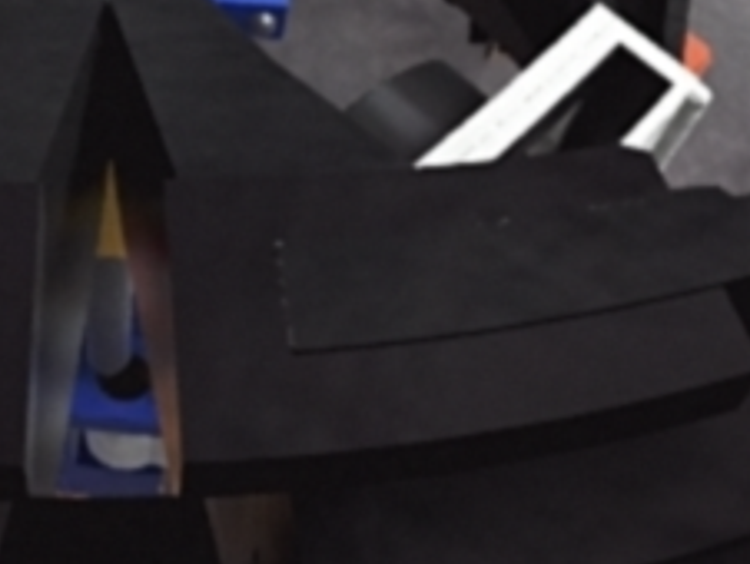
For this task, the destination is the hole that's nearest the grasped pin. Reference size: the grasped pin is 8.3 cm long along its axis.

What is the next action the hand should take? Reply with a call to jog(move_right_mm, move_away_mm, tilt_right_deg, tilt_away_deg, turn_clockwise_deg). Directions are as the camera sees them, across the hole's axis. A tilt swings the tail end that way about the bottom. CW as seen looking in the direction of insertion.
jog(2.5, -1.8, -1, -6, 0)
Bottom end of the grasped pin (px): (108, 366)
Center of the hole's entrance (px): (124, 376)
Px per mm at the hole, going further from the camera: 5.4
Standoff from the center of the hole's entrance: 1 mm
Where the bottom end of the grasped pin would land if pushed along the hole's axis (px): (108, 367)
